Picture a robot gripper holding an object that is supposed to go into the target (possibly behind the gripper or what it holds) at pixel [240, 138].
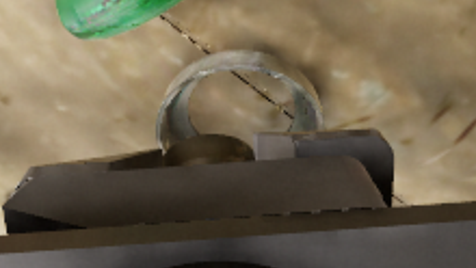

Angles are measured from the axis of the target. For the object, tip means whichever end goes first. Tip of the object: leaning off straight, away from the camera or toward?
Toward
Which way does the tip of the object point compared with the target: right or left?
Left
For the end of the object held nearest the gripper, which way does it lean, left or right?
right
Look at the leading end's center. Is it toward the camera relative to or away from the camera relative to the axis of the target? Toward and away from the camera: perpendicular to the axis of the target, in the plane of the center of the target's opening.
toward
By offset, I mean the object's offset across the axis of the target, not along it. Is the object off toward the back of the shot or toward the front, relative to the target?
Toward the front
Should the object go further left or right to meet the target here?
right
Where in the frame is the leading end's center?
(208, 159)
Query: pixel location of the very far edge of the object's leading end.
(206, 182)
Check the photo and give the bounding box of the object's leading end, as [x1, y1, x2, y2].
[162, 132, 255, 182]
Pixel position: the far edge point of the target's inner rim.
(234, 195)
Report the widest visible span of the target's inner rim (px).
160 px
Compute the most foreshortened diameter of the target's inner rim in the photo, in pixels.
124 px
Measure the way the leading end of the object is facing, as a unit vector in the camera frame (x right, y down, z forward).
[-0.06, -0.82, 0.57]
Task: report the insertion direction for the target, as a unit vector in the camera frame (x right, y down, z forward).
[0.06, -0.62, 0.79]
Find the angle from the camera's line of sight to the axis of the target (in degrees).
39 deg
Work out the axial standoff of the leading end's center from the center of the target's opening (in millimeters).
17.6 mm
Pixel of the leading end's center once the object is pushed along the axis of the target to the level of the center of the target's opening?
(212, 127)
